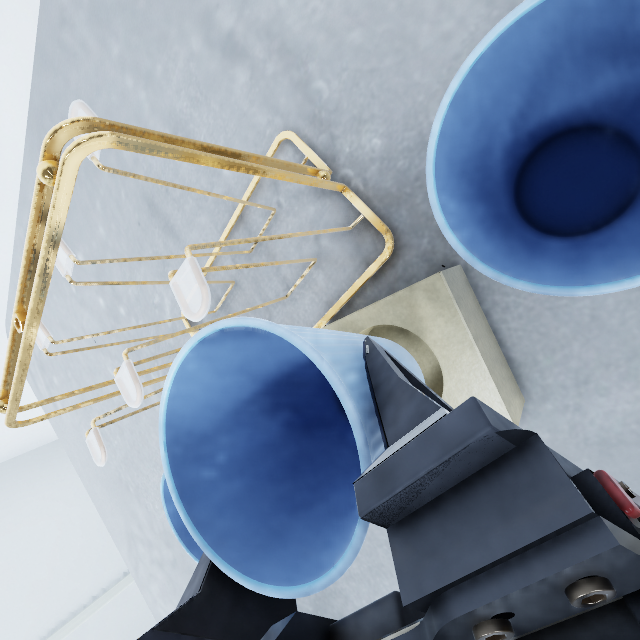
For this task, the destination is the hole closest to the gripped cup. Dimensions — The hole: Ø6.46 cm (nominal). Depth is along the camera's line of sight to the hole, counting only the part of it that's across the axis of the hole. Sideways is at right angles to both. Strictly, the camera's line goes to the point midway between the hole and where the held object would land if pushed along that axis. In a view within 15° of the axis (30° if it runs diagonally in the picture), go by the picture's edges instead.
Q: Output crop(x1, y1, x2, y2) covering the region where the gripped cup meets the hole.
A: crop(150, 260, 510, 620)
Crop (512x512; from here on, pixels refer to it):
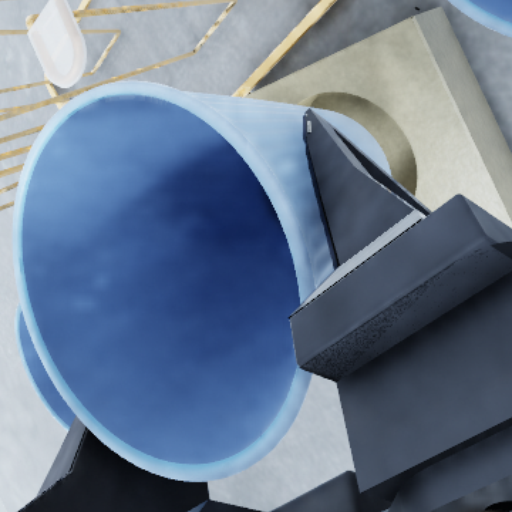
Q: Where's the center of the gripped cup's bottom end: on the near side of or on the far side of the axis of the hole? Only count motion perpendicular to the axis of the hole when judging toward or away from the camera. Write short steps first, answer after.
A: Leading end at (321, 180), hole at (340, 165)
Gap along the axis ≈ 21.2 mm
Pushed straight in, it lands at (343, 162)
Its miss has a component of 3.0 px to the near side
Scale that way ≈ 1.99 px/mm
Offset = 3.0 / 1.99 = 1.5 mm
Answer: near side
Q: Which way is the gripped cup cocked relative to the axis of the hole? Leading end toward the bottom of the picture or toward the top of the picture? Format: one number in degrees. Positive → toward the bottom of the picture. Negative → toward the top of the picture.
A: 5
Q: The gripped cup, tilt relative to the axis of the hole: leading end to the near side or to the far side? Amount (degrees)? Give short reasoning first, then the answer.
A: Leading end at (321, 180)
50 mm back along its center line: (260, 211)
If it were straight, that would be at (253, 237)
The difference has a component of 19.2 px to the near side
At about 2.37 px/mm, that's 19.2 / 2.37 = 8.1 mm
Its tail end leans asin(8.1 / 50) = 9° that way, so its leading end points to the far side
Answer: far side, 9°
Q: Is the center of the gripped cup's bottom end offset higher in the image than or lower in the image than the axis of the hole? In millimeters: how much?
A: higher, 0.2 mm
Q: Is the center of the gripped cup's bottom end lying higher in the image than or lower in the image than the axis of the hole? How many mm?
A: higher, 0.2 mm
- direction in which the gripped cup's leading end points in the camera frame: [0.52, -0.03, 0.86]
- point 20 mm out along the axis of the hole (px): (320, 181)
